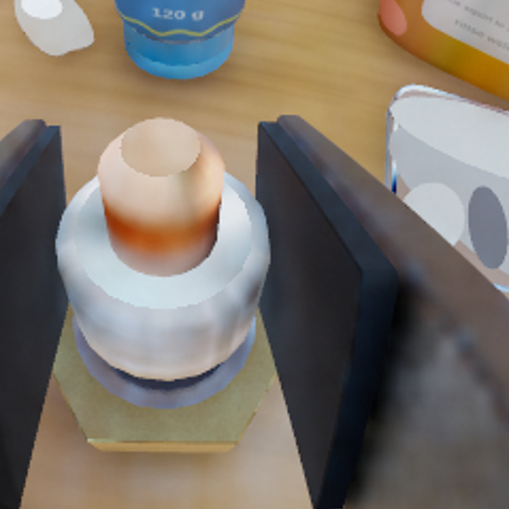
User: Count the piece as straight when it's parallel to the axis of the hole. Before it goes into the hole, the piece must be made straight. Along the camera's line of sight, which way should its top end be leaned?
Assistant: Toward the camera
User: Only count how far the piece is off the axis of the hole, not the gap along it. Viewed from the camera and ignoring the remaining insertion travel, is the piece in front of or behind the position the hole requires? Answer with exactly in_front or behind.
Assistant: in_front
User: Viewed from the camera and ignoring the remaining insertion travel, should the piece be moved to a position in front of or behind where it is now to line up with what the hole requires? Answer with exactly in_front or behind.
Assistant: behind
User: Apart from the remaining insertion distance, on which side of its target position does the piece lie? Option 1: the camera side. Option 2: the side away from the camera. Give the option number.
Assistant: 1
